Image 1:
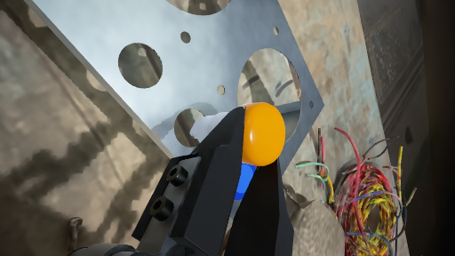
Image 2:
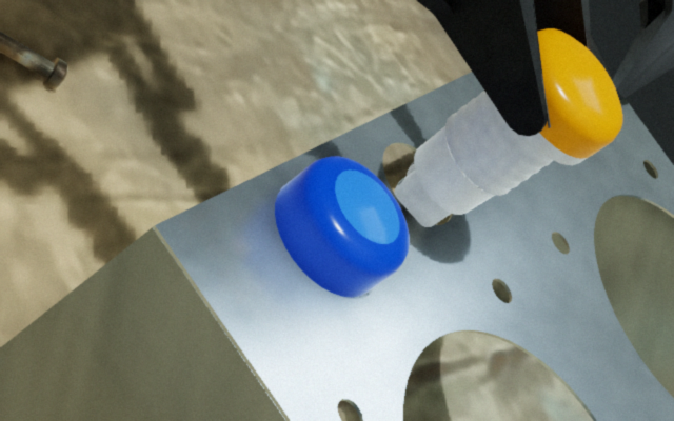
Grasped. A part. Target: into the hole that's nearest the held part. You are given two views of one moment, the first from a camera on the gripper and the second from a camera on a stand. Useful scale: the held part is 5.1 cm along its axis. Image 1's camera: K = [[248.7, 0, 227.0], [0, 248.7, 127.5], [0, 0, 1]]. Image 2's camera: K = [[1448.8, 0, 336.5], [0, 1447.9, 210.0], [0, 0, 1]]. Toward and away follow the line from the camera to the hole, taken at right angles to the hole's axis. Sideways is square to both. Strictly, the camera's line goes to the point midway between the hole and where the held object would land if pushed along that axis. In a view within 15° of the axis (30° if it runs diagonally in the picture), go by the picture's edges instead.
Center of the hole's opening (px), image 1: (191, 127)
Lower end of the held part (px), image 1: (200, 131)
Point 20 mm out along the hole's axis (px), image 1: (213, 128)
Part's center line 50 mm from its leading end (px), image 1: (270, 134)
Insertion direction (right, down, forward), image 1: [-0.64, -0.02, 0.77]
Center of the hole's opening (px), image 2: (418, 183)
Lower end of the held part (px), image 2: (415, 199)
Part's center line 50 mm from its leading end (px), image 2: (587, 76)
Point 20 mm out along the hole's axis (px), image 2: (481, 135)
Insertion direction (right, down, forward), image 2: [-0.65, 0.51, 0.57]
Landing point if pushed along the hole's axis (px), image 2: (414, 200)
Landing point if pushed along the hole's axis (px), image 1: (200, 131)
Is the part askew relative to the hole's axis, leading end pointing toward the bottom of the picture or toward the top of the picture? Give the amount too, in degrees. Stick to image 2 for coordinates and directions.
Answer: Up, 1°
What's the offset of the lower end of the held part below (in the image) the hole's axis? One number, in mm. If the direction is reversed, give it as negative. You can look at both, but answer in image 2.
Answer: +2.4
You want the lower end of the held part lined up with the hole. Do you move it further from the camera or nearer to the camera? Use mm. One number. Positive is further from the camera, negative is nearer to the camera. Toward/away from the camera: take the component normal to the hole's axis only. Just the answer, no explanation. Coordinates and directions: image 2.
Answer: +5.6
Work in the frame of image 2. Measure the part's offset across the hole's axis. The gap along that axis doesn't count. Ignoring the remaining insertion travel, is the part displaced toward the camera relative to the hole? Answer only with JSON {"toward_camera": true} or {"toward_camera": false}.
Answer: {"toward_camera": true}
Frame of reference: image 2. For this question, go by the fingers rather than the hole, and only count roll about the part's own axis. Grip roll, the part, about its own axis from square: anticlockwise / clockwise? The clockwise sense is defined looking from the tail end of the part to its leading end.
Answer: Anticlockwise
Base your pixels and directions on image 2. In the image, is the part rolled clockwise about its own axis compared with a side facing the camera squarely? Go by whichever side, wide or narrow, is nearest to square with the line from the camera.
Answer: No
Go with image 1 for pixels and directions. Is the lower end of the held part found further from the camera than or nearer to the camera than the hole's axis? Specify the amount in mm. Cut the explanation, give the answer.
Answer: Further, 5.8 mm
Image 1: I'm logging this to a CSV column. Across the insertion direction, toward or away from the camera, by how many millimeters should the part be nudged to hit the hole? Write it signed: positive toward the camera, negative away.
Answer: 5.8
